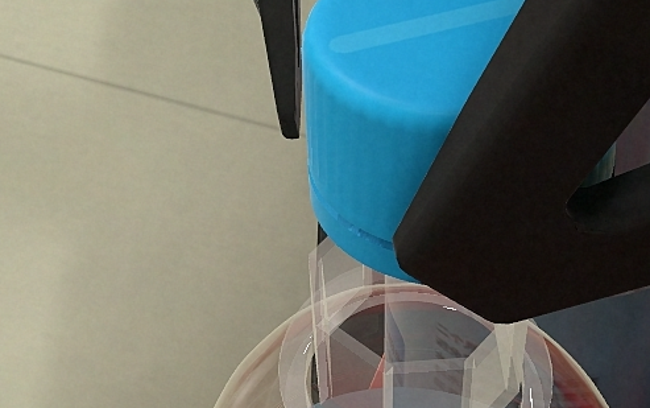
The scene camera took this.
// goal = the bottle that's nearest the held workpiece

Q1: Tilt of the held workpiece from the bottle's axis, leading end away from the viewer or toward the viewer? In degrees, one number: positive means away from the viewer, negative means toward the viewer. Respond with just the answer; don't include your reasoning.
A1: -11

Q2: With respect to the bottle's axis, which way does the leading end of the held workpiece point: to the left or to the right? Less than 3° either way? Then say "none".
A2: none

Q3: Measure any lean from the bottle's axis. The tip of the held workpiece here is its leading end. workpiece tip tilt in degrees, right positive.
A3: 2

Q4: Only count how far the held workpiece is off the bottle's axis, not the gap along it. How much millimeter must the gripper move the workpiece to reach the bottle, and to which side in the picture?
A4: 3.8 mm to the left

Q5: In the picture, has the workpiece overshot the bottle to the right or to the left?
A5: It has overshot to the right.

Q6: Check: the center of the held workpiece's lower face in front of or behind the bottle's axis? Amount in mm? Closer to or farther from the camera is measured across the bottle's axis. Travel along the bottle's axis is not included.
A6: behind, 1.1 mm

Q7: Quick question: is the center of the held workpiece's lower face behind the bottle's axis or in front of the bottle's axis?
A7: behind
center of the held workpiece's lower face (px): [457, 182]
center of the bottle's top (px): [416, 281]
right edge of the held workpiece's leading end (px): [612, 186]
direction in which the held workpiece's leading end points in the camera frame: [0.15, 0.76, 0.63]
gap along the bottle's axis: 16.6 mm
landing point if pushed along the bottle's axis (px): [452, 275]
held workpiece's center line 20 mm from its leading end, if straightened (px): [466, 49]
